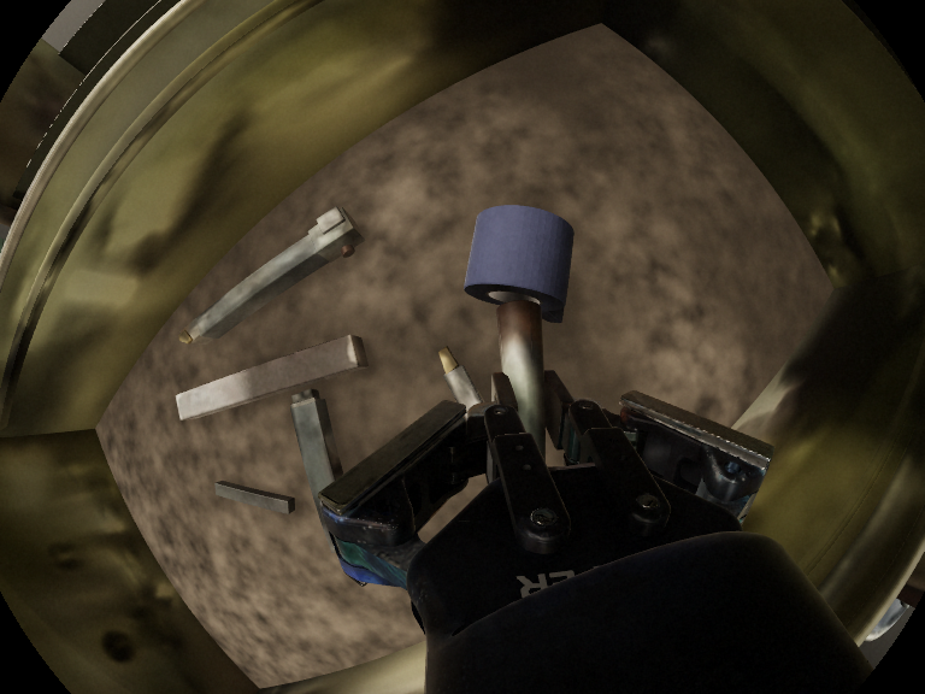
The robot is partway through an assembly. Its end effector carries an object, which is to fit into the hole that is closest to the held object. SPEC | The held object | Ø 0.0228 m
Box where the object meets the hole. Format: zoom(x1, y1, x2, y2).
zoom(370, 260, 620, 510)
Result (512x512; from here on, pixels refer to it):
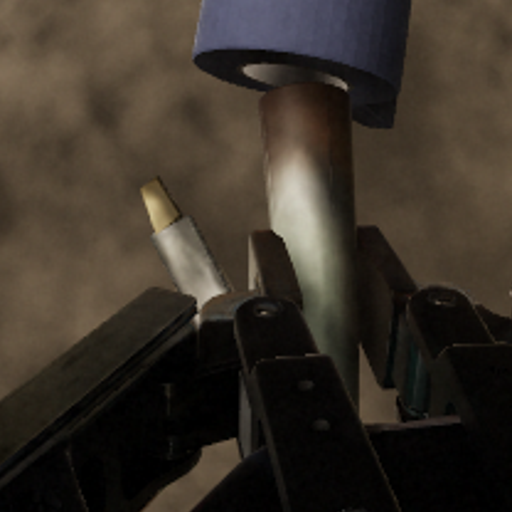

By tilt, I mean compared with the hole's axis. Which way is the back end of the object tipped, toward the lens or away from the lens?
Toward the lens

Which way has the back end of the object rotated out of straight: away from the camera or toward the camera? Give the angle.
Toward the camera, 14.2°

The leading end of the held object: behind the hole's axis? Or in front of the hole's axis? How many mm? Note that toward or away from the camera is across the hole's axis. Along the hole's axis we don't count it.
Unclear from this view: probably between 1.0 mm in front and 11.0 mm behind. I'd look again from closer, or from another side.

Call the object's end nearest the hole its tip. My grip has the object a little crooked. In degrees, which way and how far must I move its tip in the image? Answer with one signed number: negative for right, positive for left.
-12.7°

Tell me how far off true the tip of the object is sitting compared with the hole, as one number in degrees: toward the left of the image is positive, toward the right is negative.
12.7°

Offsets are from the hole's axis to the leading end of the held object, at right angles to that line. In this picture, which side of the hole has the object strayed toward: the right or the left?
It has strayed toward the right.

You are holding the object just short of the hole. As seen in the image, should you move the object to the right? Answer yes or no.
No
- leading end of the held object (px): (303, 101)
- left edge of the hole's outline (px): (242, 70)
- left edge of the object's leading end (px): (256, 103)
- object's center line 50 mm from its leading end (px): (318, 310)
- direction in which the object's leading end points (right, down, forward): [-0.02, -0.95, 0.32]
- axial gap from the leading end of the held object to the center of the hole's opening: 4.5 mm
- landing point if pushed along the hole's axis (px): (306, 83)
